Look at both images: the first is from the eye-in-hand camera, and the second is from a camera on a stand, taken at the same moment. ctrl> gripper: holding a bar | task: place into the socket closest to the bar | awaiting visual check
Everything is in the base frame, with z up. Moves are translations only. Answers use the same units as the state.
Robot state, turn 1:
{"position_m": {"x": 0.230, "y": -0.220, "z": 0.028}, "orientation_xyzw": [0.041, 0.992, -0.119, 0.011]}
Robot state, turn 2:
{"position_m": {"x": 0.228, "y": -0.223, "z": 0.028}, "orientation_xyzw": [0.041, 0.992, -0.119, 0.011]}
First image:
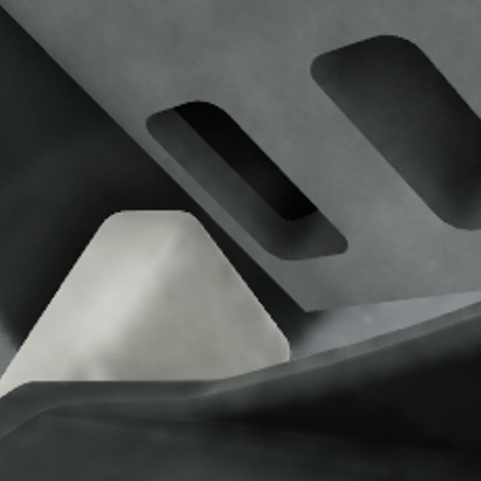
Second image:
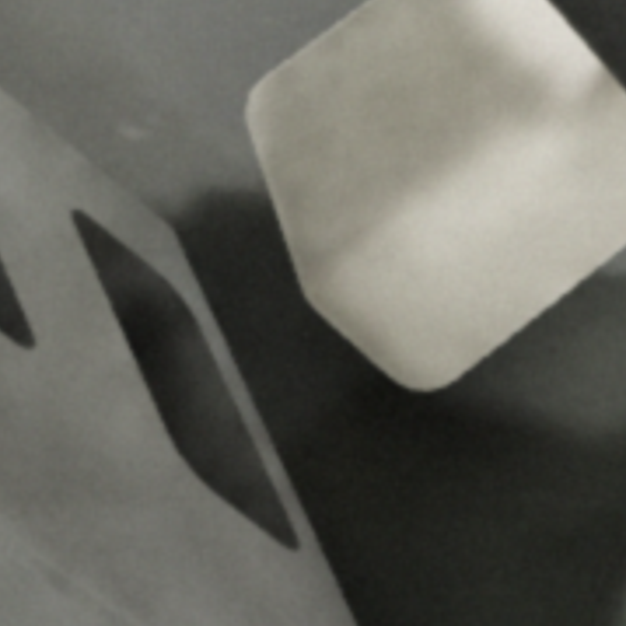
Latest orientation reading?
[0.041, 0.992, -0.119, 0.011]

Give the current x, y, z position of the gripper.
{"x": 0.228, "y": -0.223, "z": 0.028}
